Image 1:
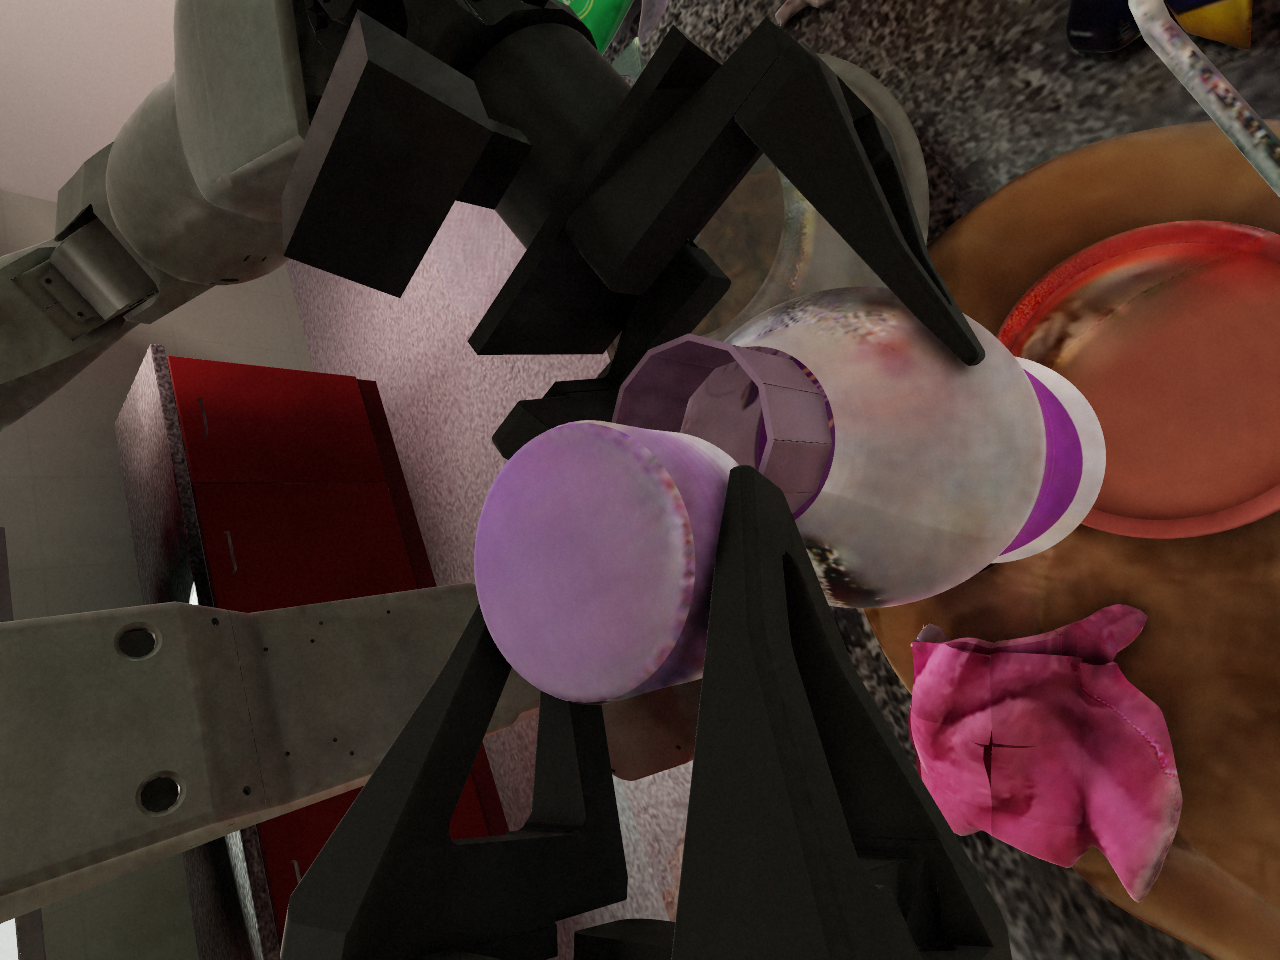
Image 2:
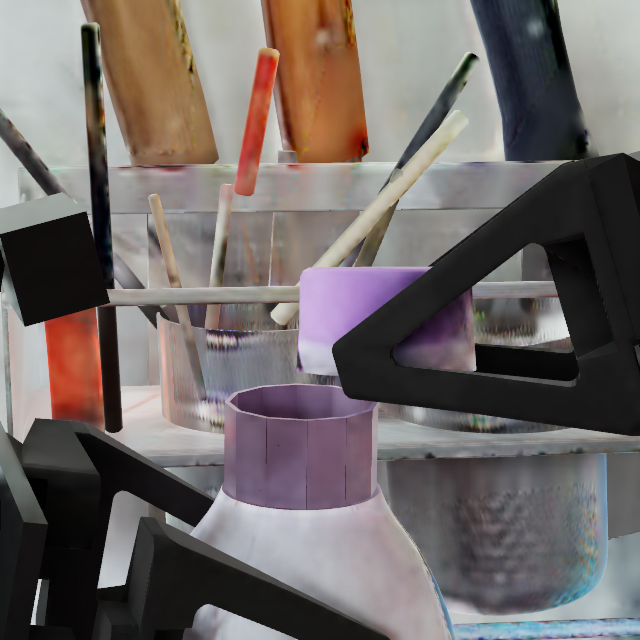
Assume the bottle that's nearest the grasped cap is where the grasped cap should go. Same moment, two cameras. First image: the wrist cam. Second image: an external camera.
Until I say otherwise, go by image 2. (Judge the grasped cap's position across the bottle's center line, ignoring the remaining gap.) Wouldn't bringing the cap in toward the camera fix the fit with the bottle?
No
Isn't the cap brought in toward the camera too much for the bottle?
Yes
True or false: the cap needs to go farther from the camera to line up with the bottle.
True
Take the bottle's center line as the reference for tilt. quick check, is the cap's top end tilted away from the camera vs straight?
yes
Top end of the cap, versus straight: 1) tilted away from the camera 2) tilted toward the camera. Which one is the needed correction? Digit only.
2
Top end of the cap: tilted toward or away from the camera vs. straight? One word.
away
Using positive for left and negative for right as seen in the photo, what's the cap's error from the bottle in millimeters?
-23 mm
